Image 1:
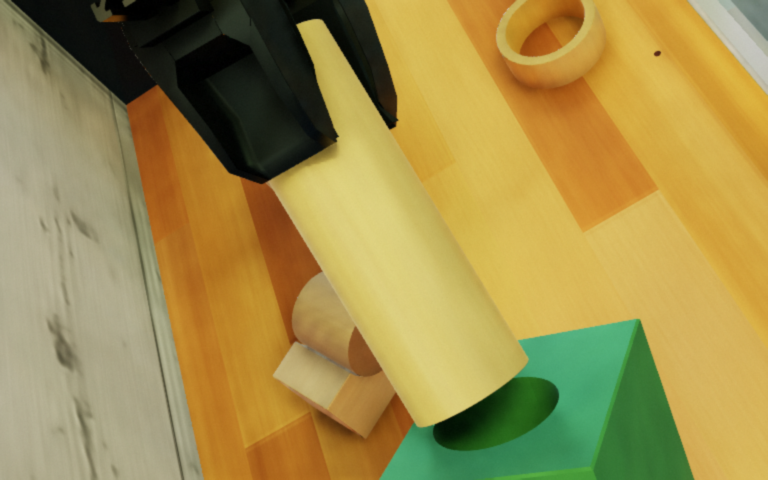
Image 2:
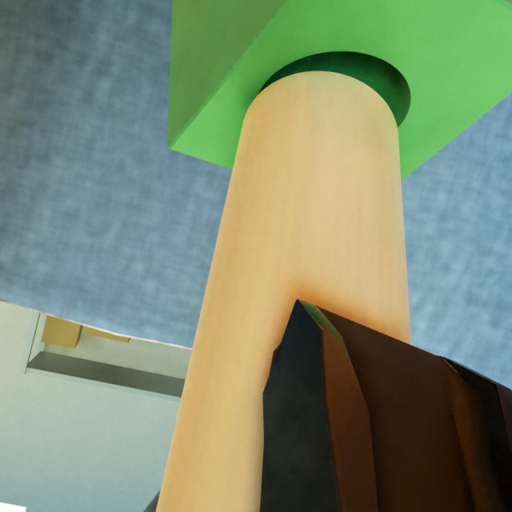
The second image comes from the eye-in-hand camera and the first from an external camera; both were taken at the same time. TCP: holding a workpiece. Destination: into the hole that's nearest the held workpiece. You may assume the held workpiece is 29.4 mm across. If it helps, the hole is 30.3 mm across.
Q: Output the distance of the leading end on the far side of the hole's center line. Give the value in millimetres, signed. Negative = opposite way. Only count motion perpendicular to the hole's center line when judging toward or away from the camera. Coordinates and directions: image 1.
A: -1
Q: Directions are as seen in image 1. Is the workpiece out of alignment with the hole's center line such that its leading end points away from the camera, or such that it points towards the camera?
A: Towards
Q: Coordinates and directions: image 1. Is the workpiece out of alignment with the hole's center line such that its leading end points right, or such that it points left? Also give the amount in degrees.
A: 10° right
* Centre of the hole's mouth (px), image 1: (495, 412)
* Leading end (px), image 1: (472, 391)
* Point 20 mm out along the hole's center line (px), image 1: (465, 336)
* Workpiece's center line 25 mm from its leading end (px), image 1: (415, 297)
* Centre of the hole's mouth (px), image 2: (332, 108)
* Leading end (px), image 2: (319, 139)
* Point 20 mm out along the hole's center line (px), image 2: (343, 192)
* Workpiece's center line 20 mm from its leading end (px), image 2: (314, 207)
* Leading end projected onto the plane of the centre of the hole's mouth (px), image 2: (316, 110)
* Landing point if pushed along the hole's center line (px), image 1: (483, 418)
